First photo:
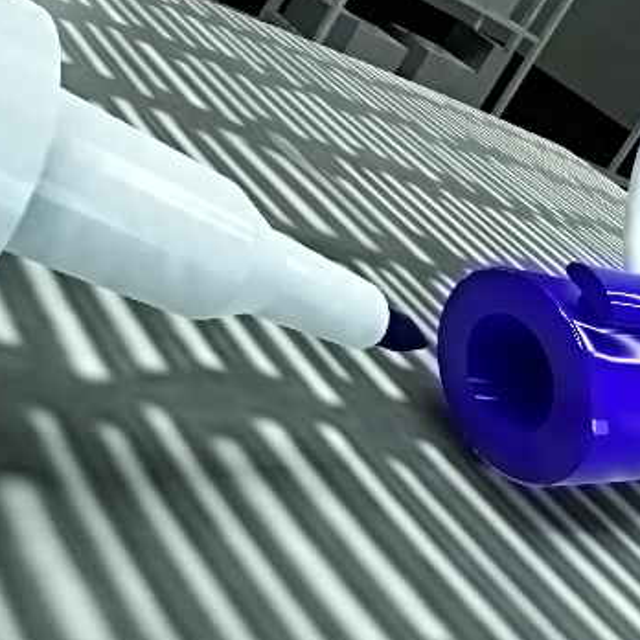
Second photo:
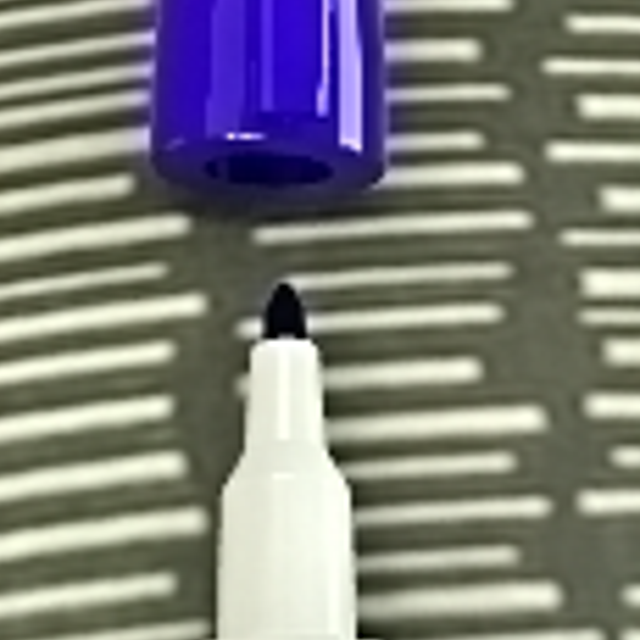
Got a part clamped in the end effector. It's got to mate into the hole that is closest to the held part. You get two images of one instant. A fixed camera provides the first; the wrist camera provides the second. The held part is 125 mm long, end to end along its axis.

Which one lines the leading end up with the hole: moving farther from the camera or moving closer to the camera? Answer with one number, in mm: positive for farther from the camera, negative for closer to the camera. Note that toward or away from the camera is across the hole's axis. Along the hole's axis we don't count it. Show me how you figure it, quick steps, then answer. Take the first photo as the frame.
The first photo: leading end at [425, 343], hole at [509, 373]
The second photo: leading end at [284, 281], hole at [268, 168]
Let g be the gap along the axis, d the offset away from the first photo's camera, and s the offset downward in the first photo
s ≈ -1.8 mm
In the first photo it looks 6.6 mm out along the axis: 0.67 g + 0.74 d + 0.01 s = 6.6
In the second photo it looks 1.5 mm across the axis (right is positive): -0.84 d + 0.55 s = 1.5
Solving: g = 13.2 mm, d = -3.0 mm
=> 3.0

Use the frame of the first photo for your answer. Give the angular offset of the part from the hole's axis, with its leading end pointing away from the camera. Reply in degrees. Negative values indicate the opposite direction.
8

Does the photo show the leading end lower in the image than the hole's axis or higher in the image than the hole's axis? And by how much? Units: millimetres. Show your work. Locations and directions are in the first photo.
Leading end at [425, 343], hole at [509, 373]
Gap along the axis ≈ 13.2 mm
Pushed straight in, it lands at [536, 355]
Its miss has a component of 20.3 px up in the image
Scale that way ≈ 11.29 px/mm
Offset = 20.3 / 11.29 = 1.8 mm
=> higher, 1.8 mm

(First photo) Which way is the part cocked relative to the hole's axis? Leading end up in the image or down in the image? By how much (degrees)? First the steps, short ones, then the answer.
Leading end at [425, 343]
30 mm back along its center line: [103, 200]
If it were straight, that would be at [52, 299]
The difference has a component of 100.2 px up in the image
At about 17.85 px/mm, that's 100.2 / 17.85 = 5.6 mm
Its tail end leans asin(5.6 / 30) = 11° that way, so its leading end points down in the image
=> down, 11°
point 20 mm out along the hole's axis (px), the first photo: [330, 357]
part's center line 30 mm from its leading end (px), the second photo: [287, 570]
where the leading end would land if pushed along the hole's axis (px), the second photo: [285, 156]

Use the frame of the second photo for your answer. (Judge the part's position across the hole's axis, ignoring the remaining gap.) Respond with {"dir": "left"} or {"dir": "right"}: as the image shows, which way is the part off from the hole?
{"dir": "right"}

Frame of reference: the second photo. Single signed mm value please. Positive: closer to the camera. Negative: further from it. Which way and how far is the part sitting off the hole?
3.1

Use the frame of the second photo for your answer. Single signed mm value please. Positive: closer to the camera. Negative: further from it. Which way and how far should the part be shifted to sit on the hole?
-3.1
